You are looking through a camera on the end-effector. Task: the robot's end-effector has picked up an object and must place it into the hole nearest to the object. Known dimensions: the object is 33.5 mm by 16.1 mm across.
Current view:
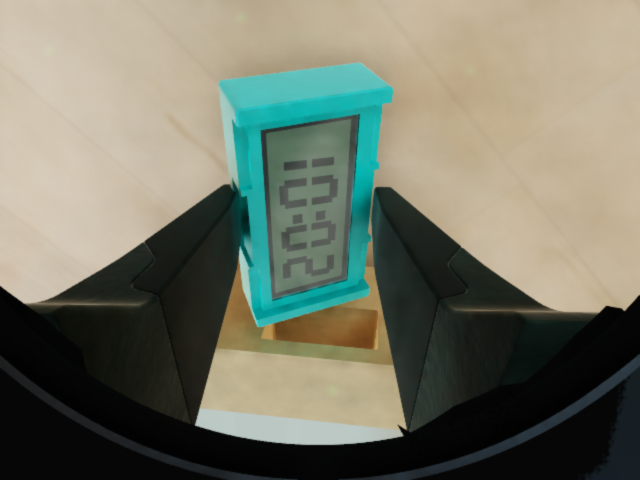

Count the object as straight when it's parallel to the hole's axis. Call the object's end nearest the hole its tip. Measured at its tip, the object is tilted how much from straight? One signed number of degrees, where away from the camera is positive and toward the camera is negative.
+6°

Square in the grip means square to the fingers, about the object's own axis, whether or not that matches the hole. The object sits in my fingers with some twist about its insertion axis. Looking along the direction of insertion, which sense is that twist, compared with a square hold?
Counterclockwise

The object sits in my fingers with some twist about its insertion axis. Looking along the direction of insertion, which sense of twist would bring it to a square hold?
Clockwise

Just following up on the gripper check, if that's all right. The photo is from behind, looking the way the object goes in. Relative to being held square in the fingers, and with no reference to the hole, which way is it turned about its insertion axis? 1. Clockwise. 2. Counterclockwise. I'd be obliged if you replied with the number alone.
2

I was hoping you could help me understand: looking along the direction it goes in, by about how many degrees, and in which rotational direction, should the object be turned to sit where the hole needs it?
28° clockwise

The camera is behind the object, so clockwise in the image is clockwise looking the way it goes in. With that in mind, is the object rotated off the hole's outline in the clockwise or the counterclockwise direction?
It's rotated off in the counterclockwise direction.

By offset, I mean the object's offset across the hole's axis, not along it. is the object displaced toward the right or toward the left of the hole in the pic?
toward the left

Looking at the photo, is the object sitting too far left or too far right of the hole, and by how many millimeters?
Too far left, 5.0 mm

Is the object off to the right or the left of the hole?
It's off to the left.
